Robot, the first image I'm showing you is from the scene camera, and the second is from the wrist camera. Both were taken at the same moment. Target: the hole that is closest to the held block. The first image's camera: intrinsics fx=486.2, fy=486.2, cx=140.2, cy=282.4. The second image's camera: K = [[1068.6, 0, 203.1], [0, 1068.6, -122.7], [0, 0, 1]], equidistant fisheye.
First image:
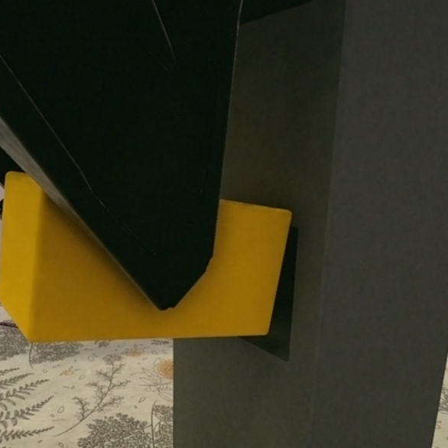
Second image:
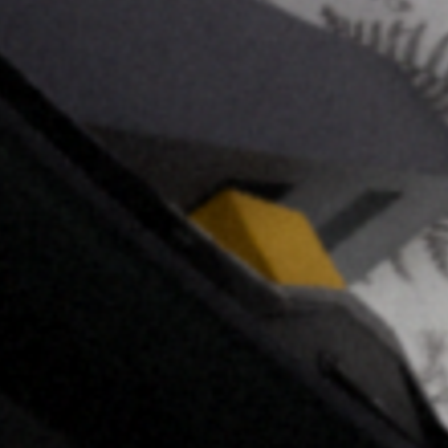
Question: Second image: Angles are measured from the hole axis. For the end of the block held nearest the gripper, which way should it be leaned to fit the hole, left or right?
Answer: right
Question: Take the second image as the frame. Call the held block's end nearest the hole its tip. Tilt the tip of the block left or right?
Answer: Left
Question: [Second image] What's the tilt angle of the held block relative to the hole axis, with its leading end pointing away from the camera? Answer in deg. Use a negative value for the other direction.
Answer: 9
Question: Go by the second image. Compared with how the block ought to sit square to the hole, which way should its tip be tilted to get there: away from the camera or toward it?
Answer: Toward it
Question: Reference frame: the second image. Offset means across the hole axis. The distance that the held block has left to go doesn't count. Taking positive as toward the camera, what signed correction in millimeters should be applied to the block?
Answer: -6.1 mm
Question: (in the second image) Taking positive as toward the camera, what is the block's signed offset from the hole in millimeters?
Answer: +6.1 mm
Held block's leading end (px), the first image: (241, 261)
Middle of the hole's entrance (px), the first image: (247, 281)
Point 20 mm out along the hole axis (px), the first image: (173, 294)
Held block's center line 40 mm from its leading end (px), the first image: (69, 251)
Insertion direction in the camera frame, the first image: [0.88, -0.15, 0.44]
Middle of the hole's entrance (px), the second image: (199, 232)
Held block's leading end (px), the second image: (207, 242)
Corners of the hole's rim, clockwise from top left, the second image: (91, 282), (226, 178), (297, 184), (178, 276)
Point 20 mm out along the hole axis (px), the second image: (263, 330)
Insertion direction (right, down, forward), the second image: [-0.52, -0.69, 0.51]
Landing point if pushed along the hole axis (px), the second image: (195, 224)
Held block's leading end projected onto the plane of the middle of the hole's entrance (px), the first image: (255, 259)
